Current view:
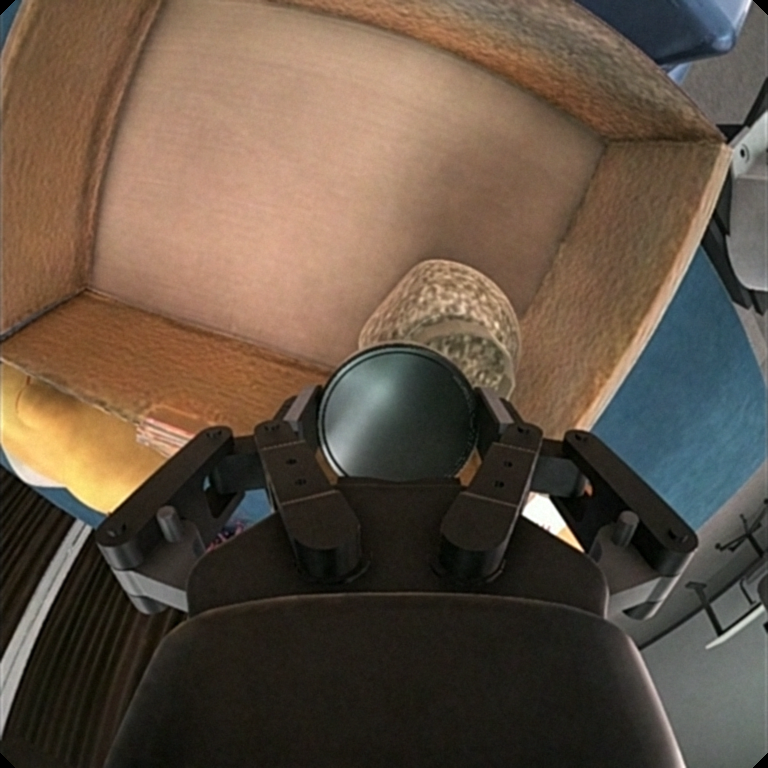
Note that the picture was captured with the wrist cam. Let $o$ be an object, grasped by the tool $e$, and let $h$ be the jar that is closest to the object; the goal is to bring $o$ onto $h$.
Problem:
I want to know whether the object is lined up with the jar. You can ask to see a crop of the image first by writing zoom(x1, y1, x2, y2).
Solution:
zoom(160, 160, 610, 610)
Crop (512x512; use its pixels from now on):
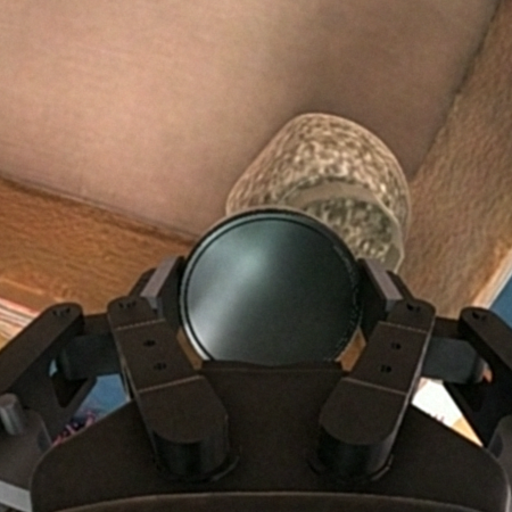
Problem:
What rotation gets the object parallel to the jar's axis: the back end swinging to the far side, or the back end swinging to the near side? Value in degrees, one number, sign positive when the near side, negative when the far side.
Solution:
-18
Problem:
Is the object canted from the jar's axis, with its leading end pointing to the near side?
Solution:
No
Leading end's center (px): (270, 290)
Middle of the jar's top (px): (338, 258)
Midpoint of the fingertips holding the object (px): (270, 281)
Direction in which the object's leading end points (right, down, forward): [0.02, -0.21, 0.98]
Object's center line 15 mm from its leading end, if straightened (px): (272, 315)
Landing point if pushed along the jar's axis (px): (267, 265)
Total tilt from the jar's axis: 18 degrees
